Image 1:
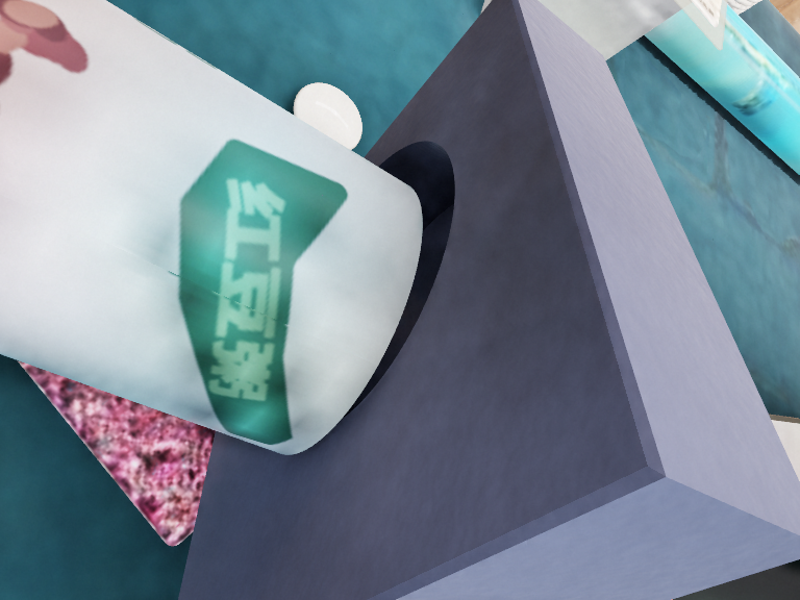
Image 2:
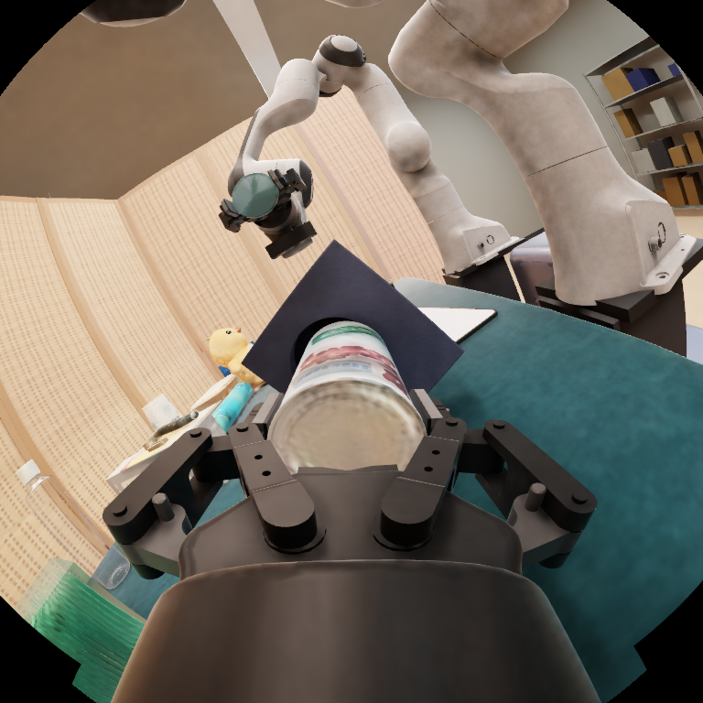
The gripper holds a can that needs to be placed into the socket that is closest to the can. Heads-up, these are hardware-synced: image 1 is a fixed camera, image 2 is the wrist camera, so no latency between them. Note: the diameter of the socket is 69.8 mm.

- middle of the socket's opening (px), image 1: (354, 281)
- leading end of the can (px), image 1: (334, 312)
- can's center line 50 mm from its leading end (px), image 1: (109, 206)
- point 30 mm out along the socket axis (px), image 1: (230, 220)
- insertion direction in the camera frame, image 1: [0.81, 0.40, 0.44]
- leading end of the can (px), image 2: (346, 363)
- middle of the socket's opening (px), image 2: (335, 362)
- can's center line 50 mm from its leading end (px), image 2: (347, 390)
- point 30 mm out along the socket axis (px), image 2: (334, 376)
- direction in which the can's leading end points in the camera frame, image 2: [-0.02, -0.28, 0.96]
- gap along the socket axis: 1 mm
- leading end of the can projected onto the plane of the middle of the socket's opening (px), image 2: (346, 363)
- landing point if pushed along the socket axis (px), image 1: (337, 313)
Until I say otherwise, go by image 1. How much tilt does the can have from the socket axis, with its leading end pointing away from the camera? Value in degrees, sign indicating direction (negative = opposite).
-1
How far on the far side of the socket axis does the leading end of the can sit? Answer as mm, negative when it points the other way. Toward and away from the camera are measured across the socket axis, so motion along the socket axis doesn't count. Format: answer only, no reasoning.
1
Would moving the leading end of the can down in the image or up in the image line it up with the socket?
up
